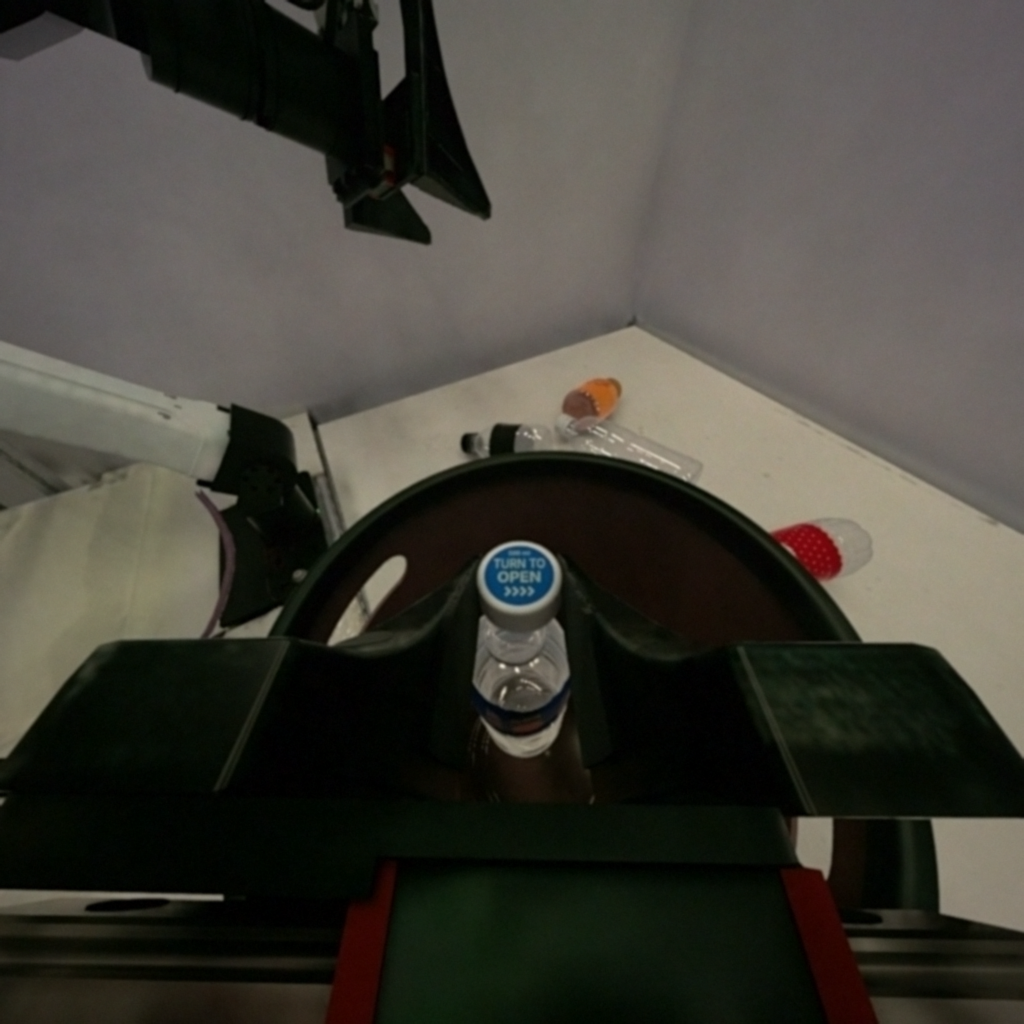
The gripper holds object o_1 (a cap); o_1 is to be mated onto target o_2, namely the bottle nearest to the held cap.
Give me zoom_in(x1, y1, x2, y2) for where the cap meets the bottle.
zoom_in(430, 500, 590, 660)
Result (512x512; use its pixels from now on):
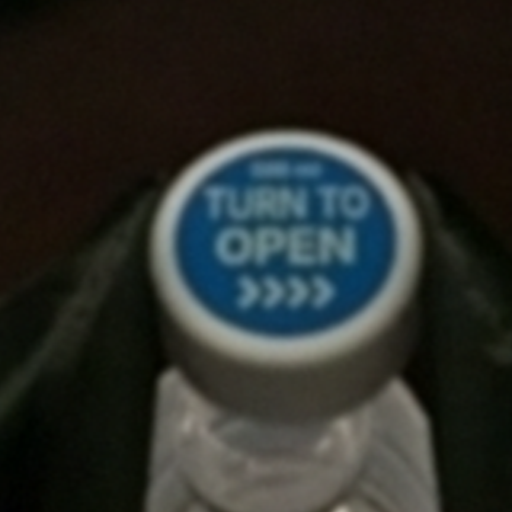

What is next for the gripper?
Move the cap 3.7 mm left and 4.2 mm to the far side. Then guide it straight on.

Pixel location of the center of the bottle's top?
[267, 380]

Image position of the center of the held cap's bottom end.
[288, 304]

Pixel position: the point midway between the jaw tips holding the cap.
[286, 164]

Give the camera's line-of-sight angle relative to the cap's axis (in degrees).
29 degrees

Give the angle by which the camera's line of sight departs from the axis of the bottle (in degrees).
24 degrees

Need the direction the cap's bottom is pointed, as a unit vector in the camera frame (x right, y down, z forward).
[0.04, 0.67, 0.74]

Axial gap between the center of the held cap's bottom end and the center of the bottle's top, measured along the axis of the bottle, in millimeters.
30.1 mm

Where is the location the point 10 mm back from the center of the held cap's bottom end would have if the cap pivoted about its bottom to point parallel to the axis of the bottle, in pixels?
[285, 262]

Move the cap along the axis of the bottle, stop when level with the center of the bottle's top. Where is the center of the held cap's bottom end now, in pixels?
[296, 406]

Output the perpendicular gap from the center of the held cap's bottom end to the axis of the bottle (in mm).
5.6 mm

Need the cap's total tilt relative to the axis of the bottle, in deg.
2 degrees
